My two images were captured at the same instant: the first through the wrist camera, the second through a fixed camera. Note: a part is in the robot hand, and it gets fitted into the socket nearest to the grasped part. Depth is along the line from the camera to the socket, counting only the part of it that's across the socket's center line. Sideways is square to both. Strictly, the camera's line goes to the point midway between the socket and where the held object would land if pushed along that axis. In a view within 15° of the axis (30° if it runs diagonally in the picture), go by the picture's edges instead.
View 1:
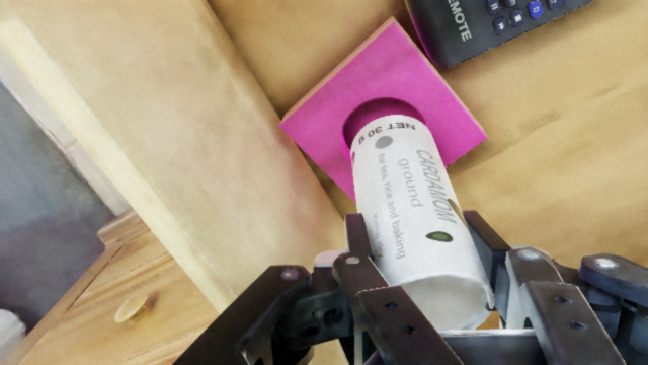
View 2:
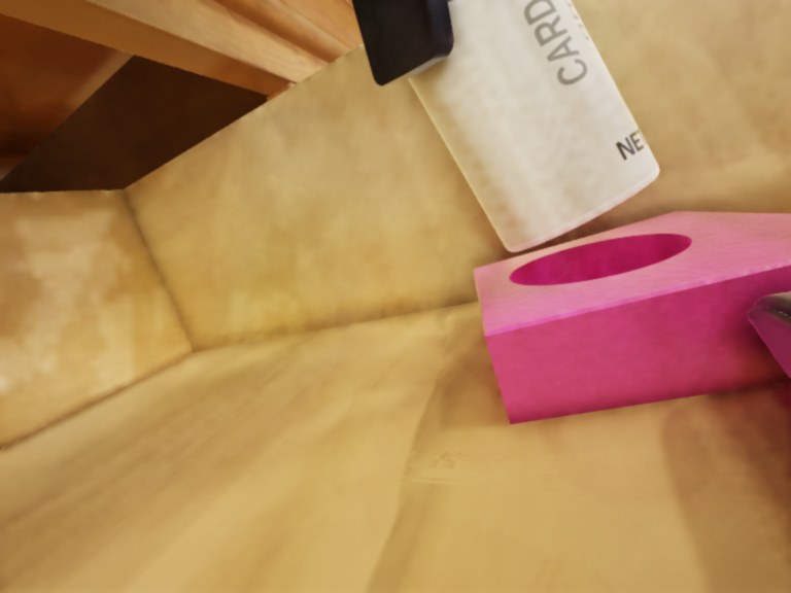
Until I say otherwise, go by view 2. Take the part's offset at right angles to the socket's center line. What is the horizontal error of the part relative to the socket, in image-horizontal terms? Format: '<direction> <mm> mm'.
left 0.8 mm
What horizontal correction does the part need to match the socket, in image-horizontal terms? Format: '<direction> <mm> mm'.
right 0.8 mm
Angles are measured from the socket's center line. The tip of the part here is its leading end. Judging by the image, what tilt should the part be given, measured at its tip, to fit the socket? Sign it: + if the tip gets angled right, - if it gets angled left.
-14°
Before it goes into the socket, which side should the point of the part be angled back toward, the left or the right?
It should be angled back toward the left.
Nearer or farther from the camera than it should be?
nearer
